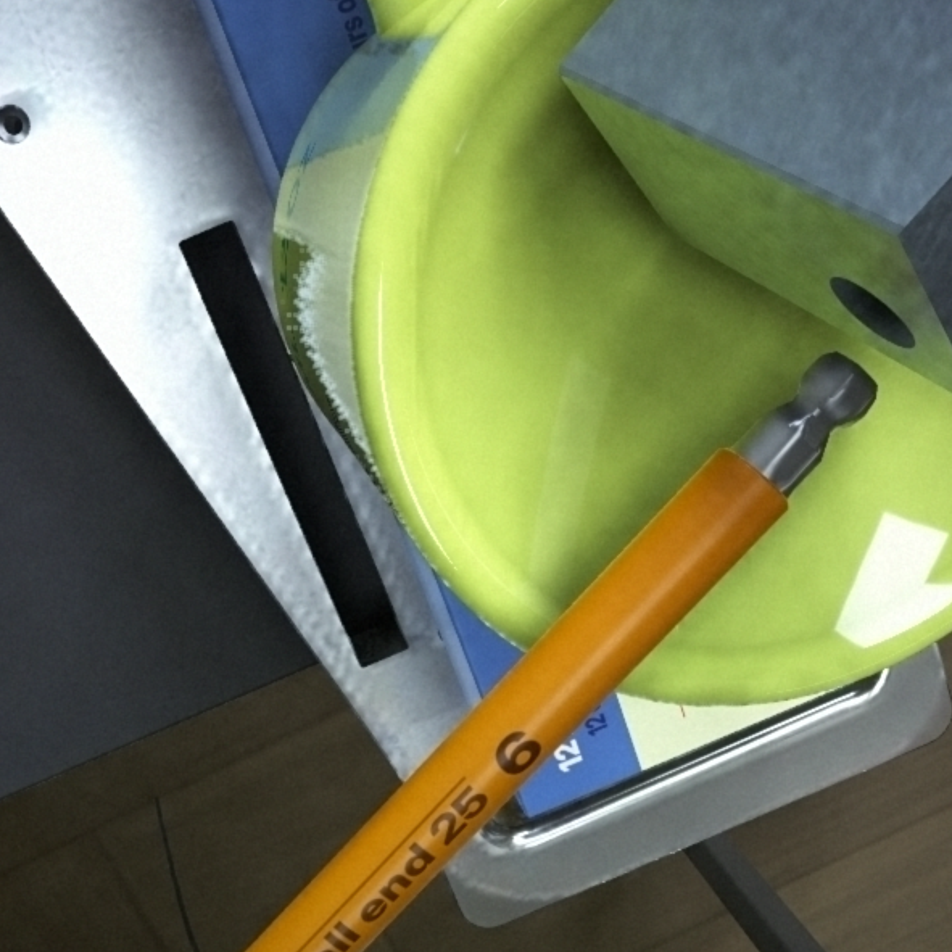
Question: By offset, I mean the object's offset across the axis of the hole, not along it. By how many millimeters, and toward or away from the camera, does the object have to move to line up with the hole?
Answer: 6.9 mm toward the camera.
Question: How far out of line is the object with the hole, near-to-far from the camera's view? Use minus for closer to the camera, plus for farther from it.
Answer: +6.9 mm
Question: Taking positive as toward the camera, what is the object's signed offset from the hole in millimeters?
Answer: -6.9 mm
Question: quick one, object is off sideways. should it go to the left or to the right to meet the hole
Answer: to the left
